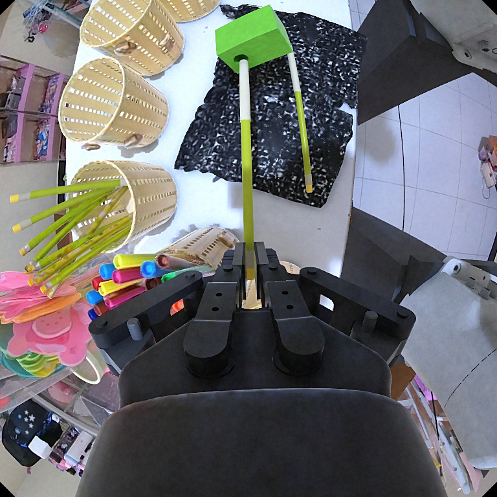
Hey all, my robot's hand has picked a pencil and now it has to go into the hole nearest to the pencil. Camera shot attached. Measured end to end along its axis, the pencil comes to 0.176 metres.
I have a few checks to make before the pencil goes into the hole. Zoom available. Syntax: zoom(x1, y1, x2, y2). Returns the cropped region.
zoom(190, 10, 290, 110)
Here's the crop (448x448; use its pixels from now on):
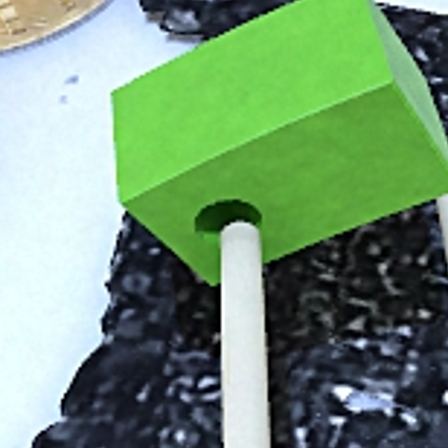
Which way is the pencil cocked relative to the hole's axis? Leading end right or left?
Right
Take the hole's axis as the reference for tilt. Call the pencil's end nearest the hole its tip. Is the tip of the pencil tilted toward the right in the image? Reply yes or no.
yes
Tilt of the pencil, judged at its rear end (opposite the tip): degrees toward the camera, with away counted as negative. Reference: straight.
-2°
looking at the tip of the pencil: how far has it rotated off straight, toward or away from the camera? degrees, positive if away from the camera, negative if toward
-2°
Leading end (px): (240, 230)
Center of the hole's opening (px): (228, 222)
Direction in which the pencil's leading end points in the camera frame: [-0.03, -1.00, -0.03]
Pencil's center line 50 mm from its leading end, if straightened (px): (269, 428)
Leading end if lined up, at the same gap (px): (229, 231)
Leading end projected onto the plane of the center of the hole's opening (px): (238, 221)
